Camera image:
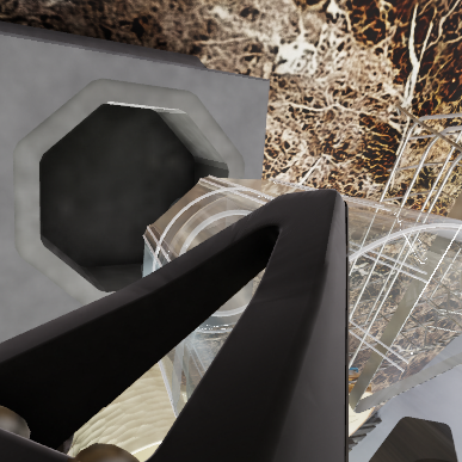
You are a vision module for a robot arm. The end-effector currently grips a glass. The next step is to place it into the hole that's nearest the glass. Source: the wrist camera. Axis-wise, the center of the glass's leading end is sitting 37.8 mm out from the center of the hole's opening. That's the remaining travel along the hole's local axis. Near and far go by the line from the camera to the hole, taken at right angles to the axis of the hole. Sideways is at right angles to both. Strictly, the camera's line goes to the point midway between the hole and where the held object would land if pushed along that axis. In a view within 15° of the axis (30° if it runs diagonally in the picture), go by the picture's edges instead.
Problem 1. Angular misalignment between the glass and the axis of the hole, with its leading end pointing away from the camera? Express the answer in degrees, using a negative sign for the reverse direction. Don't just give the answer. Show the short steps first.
If it were straight, the glass would be seen about 33° from end-on
It's seen about 32° from end-on
Its rear end leans 33 - 32 = 1° nearer to the camera, so its leading end points further from the camera
Answer: 1

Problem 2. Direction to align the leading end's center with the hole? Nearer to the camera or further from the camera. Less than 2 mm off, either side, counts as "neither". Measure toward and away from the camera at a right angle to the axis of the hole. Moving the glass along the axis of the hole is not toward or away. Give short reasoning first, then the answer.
Leading end at [230, 262], hole at [144, 200]
Gap along the axis ≈ 37.8 mm
Pushed straight in, it lands at [188, 238]
Its miss has a component of 57.1 px further from the camera
Scale that way ≈ 2.32 px/mm
Offset = 57.1 / 2.32 = 24.6 mm
Answer: Nearer
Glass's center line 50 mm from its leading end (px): [302, 326]
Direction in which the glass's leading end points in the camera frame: [-0.51, -0.30, 0.80]
